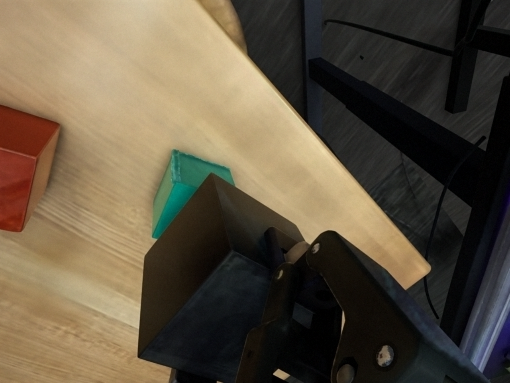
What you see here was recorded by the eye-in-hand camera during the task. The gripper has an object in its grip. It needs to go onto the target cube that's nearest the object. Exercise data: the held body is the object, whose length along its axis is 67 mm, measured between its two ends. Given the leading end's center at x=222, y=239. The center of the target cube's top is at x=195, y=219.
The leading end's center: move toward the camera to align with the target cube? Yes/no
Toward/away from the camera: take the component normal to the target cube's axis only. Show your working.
Leading end at x=222, y=239, target cube at x=195, y=219
Gap along the axis ≈ 20.7 mm
Pushed straight on, it lands at x=218, y=220
Its miss has a component of 5.1 px away from the camera
Scale that way ≈ 1.27 px/mm
Offset = 5.1 / 1.27 = 4.0 mm
Final answer: Yes

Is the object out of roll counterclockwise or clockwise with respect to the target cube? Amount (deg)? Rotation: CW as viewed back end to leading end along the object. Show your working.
Across its leading end, its midline runs from x=191, y=276 to x=257, y=199
Matched to the target cube, that would run from x=202, y=280 to x=245, y=194
So it's rolled about 14° clockwise
Final answer: Clockwise, 14°

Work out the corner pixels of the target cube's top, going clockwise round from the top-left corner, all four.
x=173, y=180, x=242, y=201, x=214, y=253, x=148, y=238

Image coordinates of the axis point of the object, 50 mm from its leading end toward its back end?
x=237, y=302

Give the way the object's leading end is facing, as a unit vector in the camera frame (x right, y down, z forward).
[-0.22, -0.48, 0.85]

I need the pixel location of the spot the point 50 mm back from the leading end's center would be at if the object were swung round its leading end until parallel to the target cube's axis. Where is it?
x=237, y=303

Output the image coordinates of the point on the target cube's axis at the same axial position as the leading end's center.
x=198, y=239
